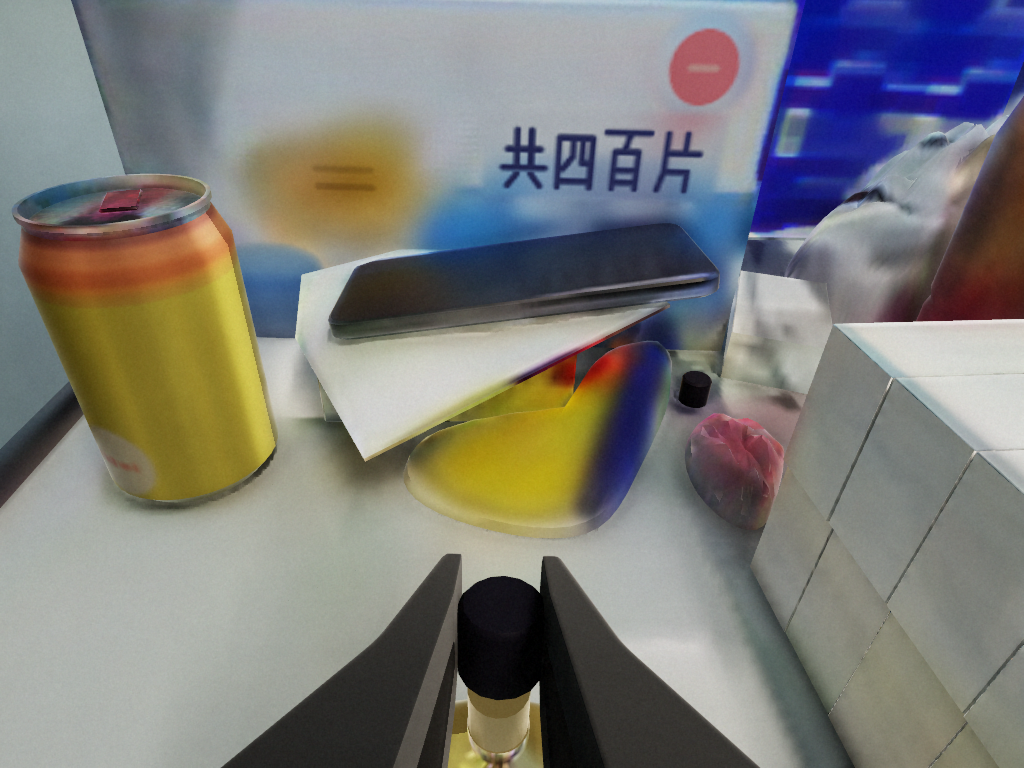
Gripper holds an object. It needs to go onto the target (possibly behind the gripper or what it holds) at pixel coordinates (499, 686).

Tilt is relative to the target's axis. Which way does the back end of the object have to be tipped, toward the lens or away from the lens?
Toward the lens
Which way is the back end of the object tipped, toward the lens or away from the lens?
Away from the lens
